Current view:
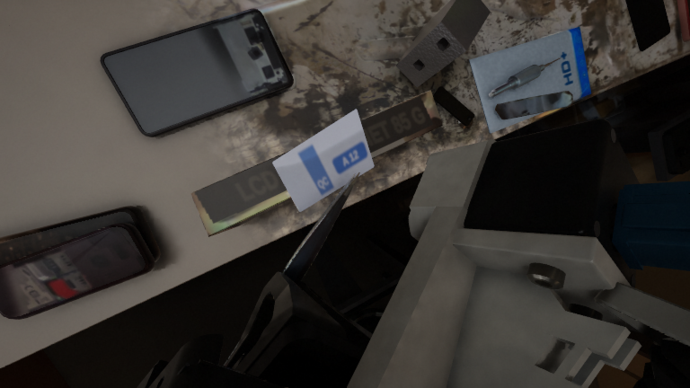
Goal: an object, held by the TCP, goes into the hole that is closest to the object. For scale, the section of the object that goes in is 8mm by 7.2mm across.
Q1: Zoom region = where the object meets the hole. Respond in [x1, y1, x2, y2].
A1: [240, 0, 550, 310]
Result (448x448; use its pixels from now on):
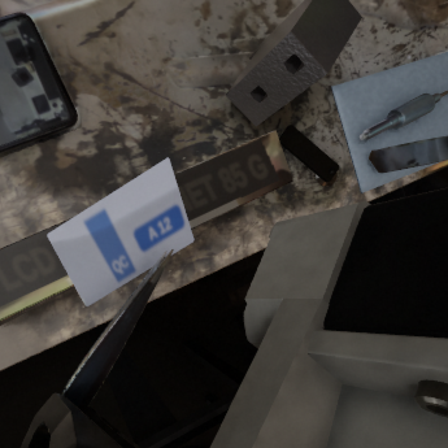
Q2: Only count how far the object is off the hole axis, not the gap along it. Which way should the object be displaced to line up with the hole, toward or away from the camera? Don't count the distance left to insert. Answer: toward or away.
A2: away
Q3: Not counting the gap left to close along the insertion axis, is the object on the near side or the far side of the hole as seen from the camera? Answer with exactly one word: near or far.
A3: near
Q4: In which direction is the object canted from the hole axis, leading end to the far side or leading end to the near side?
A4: Near side
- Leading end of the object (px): [169, 250]
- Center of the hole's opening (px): [293, 64]
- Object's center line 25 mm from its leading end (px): [140, 296]
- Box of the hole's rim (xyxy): [283, 54, 304, 74]
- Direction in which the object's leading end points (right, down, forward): [0.52, -0.82, 0.24]
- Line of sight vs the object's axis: 71 deg
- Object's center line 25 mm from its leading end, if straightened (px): [139, 295]
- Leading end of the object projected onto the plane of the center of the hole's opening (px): [298, 55]
